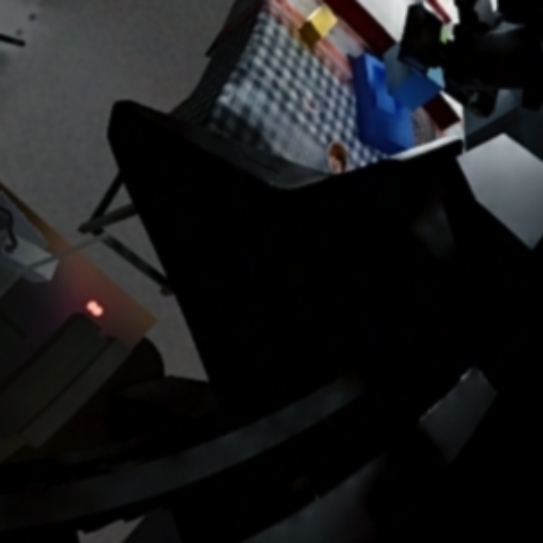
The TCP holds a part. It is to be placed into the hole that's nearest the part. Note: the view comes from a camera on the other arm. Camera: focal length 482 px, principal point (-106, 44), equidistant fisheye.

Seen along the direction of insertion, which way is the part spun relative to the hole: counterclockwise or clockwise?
It's spun clockwise.
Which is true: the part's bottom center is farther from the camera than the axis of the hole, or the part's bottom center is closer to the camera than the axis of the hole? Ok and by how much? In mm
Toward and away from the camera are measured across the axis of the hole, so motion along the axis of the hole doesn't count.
Unclear from this view: probably between 21 mm closer and 2 mm farther. I'd look again from closer, or from another side.
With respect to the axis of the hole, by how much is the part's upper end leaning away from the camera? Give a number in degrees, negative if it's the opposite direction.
-2
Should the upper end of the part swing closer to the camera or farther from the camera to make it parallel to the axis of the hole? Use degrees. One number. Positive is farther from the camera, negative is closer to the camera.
+2
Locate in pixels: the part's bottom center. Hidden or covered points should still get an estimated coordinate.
(398, 83)
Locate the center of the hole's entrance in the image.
(387, 91)
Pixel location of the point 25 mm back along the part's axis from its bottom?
(411, 73)
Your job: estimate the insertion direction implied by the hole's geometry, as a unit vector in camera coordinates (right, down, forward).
[-0.03, 0.49, 0.87]
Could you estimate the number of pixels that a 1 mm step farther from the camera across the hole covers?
0.3
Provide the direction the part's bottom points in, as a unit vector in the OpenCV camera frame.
[0.02, 0.53, 0.85]
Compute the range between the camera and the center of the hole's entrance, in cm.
73.5 cm
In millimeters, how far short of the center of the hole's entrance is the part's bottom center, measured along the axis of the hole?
Can't tell exactly from this far: about 0 to 66 mm. A closer look would help.
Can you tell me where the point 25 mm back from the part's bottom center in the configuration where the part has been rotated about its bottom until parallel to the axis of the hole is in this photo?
(411, 74)
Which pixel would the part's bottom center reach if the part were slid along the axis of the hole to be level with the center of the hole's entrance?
(385, 91)
